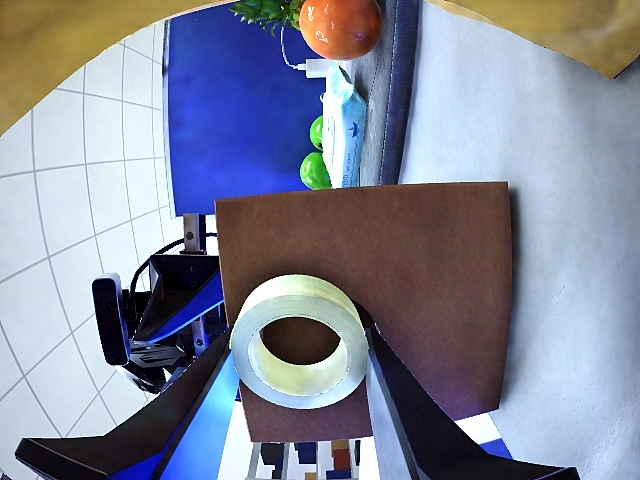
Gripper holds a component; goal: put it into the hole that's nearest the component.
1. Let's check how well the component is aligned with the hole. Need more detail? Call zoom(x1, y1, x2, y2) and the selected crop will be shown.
zoom(190, 160, 470, 440)
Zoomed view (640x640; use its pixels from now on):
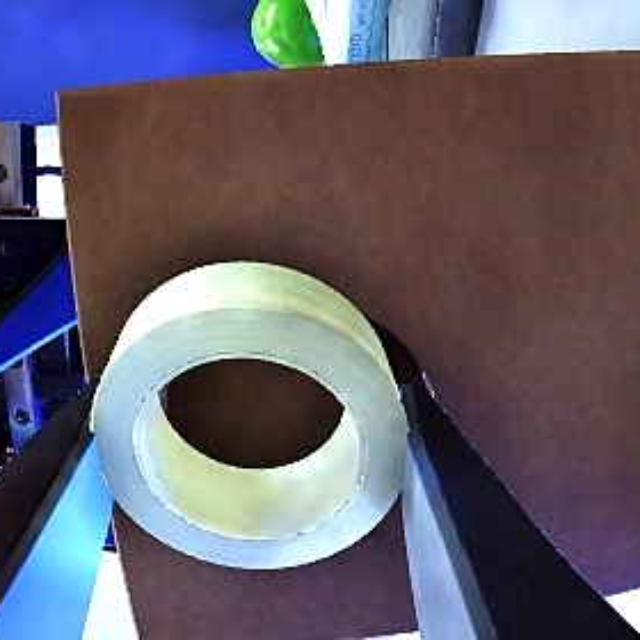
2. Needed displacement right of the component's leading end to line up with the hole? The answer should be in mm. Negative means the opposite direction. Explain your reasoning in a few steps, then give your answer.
Leading end at (251, 392), hole at (297, 435)
Gap along the axis ≈ 4.4 mm
Pushed straight in, it lands at (253, 383)
Its miss has a component of 48.3 px left
Scale that way ≈ 5.93 px/mm
Offset = 48.3 / 5.93 = 8.1 mm
=> 8.1
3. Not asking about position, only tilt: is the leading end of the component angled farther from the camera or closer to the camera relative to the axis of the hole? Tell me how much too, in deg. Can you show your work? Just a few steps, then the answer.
Leading end at (251, 392)
10 mm back along its center line: (248, 425)
If it were straight, that would be at (247, 415)
The difference has a component of 10.8 px farther from the camera
At about 6.13 px/mm, that's 10.8 / 6.13 = 1.8 mm
Its tail end leans asin(1.8 / 10) = 10° that way, so its leading end points closer to the camera
=> closer, 10 degrees
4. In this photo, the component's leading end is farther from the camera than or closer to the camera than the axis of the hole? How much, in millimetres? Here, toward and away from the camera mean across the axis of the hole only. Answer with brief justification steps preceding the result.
Leading end at (251, 392), hole at (297, 435)
Gap along the axis ≈ 4.4 mm
Pushed straight in, it lands at (253, 383)
Its miss has a component of 49.3 px closer to the camera
Scale that way ≈ 5.42 px/mm
Offset = 49.3 / 5.42 = 9.1 mm
=> closer, 9.1 mm
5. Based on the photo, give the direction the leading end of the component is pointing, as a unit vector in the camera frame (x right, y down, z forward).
[-0.02, -0.23, 0.97]
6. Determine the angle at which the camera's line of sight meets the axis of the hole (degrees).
24 degrees
